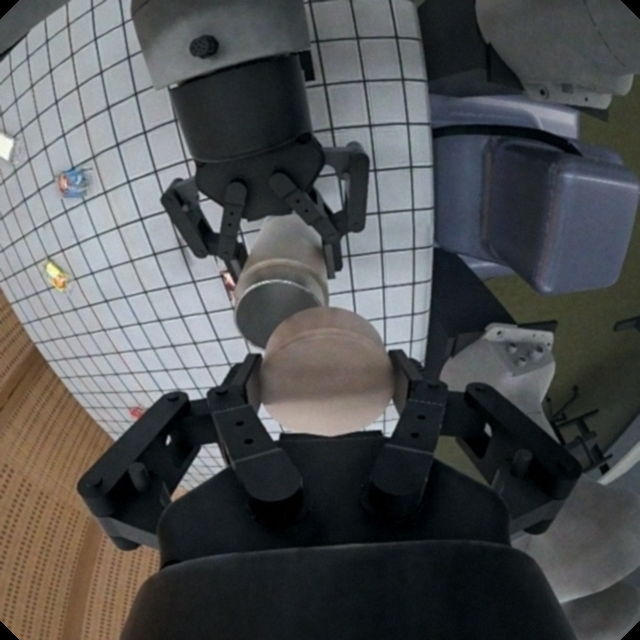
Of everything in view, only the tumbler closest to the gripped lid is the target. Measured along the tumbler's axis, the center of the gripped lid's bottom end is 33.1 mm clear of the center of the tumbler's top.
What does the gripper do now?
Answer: Swing the gripped lid's back end 11.4 deg further from the camera, pivoting on its leading end. Move the gripped lid 27.1 mm to the left and 1.4 mm nearer to the camera. Then guide it straight on.

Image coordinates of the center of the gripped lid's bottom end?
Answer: [325, 362]

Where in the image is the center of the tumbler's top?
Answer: [278, 320]

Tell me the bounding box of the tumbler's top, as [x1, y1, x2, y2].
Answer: [233, 279, 325, 354]

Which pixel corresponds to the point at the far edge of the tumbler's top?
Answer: [279, 355]

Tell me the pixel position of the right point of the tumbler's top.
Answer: [325, 322]

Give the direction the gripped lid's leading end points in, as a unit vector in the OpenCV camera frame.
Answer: [-0.01, -0.42, 0.91]

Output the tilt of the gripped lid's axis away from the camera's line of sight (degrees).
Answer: 33.0

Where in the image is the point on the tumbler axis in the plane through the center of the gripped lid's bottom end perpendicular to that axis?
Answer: [273, 358]

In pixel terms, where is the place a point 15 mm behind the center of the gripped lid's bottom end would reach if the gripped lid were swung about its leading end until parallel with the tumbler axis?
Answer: [326, 383]

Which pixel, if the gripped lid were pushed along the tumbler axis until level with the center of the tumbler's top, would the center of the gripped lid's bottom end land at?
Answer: [323, 324]
